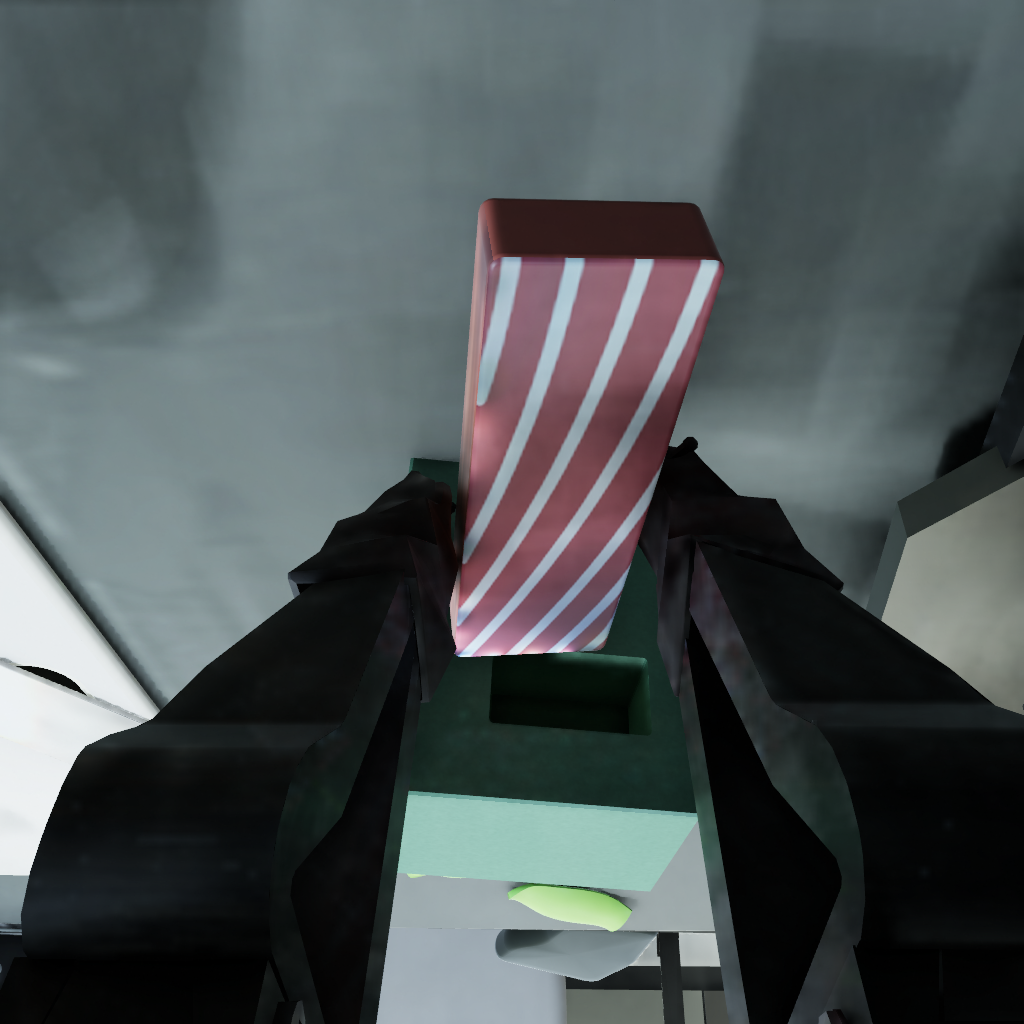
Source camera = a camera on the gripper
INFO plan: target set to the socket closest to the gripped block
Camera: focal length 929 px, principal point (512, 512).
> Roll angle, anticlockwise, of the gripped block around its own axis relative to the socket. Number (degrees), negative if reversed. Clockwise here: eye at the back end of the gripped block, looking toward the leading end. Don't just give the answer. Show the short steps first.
Across its leading end, its midline runs from (450, 629) to (598, 622)
Matched to the socket, that would run from (451, 619) to (599, 632)
So it's rolled about 9° anticlockwise
Answer: 9
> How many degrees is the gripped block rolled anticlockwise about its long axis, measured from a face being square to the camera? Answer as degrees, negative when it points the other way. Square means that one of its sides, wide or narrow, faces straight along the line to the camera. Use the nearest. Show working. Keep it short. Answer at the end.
Across its leading end, its midline runs from (450, 629) to (598, 622)
Square to the camera, that would run from (452, 611) to (599, 640)
So it's rolled about 16° anticlockwise
Answer: 16
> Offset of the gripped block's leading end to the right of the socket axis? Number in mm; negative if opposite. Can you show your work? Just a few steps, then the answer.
Leading end at (525, 625), socket at (570, 689)
Gap along the axis ≈ 21.7 mm
Pushed straight in, it lands at (512, 689)
Its miss has a component of 56.4 px to the left
Scale that way ≈ 5.4 px/mm
Offset = 56.4 / 5.4 = 10.4 mm
Answer: -10.4
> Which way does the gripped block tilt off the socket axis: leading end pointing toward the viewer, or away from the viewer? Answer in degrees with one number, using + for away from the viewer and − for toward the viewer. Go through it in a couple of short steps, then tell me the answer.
If it were straight, the gripped block would be seen about 33° from end-on
It's seen about 34° from end-on
Its back end leans 34 - 33 = 1° away from the viewer, so its leading end points toward the viewer
Answer: -1
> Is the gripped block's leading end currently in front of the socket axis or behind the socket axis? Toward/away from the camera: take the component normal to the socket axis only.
In front
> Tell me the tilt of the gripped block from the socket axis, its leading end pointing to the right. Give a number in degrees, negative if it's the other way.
0
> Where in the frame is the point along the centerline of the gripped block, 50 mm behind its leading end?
(567, 407)
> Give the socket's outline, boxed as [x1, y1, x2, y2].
[488, 644, 652, 736]
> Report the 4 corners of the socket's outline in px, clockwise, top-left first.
(493, 644), (647, 658), (652, 736), (488, 722)
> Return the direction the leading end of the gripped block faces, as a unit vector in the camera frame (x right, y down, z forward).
[-0.09, 0.64, 0.76]
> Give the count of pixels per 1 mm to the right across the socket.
5.4
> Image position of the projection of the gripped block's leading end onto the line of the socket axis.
(589, 626)
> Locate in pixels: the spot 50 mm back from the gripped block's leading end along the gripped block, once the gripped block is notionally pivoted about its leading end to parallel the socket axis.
(569, 411)
